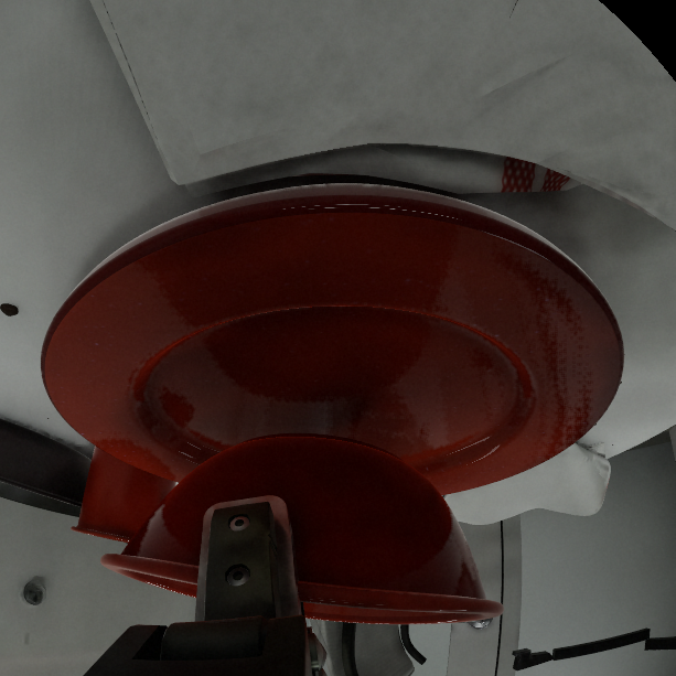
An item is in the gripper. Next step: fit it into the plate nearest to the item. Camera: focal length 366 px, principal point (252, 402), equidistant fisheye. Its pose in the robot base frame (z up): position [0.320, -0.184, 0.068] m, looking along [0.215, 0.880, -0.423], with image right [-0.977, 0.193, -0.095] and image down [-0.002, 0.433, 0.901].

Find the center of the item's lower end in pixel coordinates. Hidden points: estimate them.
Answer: (318, 484)
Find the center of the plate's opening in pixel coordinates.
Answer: (343, 448)
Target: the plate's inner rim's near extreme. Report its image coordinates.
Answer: (357, 231)
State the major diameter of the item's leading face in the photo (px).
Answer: 198 px
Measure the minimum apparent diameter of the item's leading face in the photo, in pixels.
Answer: 82 px
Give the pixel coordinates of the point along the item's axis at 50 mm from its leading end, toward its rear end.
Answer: (303, 587)
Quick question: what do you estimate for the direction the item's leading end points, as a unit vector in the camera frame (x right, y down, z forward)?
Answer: [0.20, -0.81, 0.56]
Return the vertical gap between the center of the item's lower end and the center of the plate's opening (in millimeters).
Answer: 14.5 mm
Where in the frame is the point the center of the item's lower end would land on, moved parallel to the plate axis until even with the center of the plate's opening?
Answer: (319, 455)
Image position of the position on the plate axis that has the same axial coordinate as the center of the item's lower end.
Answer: (343, 479)
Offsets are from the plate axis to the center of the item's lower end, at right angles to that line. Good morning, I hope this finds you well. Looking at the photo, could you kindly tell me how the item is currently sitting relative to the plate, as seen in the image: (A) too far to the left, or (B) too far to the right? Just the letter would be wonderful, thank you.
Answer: A
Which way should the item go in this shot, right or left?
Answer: It should go right.
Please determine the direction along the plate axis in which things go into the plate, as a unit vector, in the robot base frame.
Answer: [0.00, 0.00, -1.00]
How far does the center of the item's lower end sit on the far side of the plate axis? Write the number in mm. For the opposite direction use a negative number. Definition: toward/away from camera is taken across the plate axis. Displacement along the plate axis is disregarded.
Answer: 11.3
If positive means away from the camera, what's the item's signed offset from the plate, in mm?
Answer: +11.3 mm
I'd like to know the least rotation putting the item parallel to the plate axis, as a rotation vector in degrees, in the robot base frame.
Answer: [-10, -4, 0]
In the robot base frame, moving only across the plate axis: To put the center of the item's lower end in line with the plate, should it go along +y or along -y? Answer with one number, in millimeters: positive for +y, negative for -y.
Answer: -11.3
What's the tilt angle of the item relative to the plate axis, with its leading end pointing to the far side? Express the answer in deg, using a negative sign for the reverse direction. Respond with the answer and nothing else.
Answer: 10
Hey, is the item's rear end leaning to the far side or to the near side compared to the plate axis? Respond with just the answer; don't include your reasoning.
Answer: Near side
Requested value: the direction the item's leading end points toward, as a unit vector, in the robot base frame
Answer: [-0.07, 0.18, -0.98]
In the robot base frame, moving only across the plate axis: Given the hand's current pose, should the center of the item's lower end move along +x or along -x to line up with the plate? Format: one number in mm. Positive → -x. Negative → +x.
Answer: 11.4
